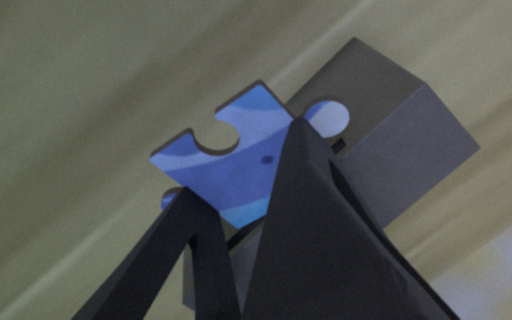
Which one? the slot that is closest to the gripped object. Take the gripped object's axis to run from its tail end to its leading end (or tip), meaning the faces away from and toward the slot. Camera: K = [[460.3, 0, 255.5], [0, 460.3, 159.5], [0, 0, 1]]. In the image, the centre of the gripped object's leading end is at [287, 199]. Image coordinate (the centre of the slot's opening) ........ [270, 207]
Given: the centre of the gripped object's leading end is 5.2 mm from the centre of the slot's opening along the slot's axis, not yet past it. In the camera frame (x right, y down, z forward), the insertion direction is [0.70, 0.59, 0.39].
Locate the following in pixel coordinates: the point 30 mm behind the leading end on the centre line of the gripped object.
[224, 142]

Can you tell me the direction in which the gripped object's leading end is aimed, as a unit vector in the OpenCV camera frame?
[0.62, 0.57, 0.54]

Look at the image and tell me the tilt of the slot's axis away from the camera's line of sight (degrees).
62 degrees

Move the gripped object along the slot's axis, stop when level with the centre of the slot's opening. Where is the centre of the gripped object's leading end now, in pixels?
[298, 208]

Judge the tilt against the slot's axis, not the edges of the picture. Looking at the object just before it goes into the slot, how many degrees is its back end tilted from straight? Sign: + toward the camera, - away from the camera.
+9°

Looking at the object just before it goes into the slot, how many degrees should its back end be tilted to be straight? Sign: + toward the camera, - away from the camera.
-9°

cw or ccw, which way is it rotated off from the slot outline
cw

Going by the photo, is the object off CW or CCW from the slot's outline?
It's off 15° CW.

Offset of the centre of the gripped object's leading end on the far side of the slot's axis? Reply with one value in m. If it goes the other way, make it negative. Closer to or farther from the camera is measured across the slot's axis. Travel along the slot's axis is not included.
-0.0148

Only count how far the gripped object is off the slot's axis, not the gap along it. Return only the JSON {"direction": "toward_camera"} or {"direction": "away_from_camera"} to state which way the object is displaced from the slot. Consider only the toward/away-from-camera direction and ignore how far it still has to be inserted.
{"direction": "toward_camera"}
